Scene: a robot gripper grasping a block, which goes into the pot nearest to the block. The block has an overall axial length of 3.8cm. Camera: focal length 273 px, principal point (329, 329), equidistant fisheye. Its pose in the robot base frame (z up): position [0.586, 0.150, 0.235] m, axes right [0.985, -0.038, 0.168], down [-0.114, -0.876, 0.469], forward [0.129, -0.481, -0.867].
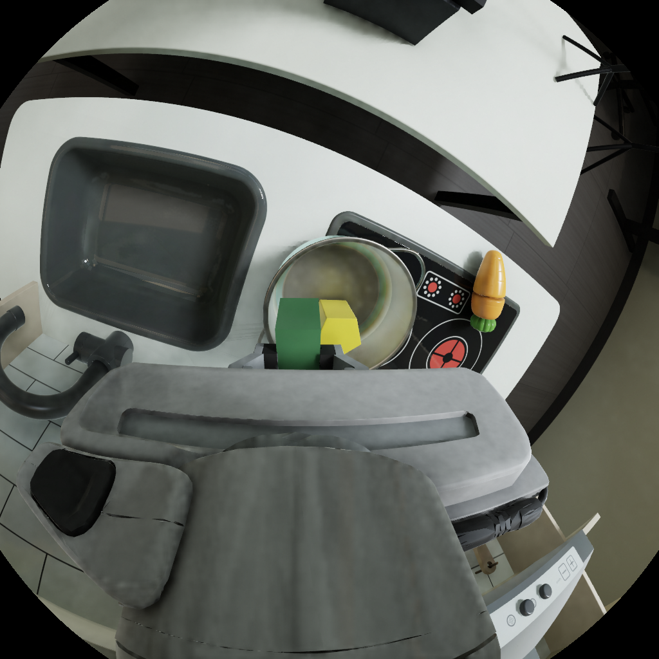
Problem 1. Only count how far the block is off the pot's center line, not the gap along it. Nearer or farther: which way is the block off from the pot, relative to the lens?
Nearer
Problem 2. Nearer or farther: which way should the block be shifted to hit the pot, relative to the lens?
Farther
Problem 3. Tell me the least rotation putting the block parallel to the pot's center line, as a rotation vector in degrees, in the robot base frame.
[-6, 6, 0]
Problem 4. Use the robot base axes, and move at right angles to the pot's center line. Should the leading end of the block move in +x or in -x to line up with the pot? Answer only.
+x
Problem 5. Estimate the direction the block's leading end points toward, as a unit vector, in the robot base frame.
[0.10, 0.11, -0.99]
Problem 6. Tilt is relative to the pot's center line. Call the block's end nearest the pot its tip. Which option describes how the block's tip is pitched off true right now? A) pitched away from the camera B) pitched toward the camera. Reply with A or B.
B
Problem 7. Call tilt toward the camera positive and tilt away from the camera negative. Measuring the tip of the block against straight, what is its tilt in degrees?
+4.7°
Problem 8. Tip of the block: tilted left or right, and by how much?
Right by 7.0°
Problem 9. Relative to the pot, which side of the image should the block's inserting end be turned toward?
Left
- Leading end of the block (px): (299, 320)
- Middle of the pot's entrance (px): (344, 317)
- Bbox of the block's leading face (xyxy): [280, 297, 318, 341]
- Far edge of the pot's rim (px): (359, 373)
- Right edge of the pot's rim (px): (413, 294)
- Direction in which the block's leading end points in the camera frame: [-0.07, -0.57, 0.82]
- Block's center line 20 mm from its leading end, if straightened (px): (301, 334)
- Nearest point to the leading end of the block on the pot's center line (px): (345, 320)
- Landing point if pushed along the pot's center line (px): (298, 318)
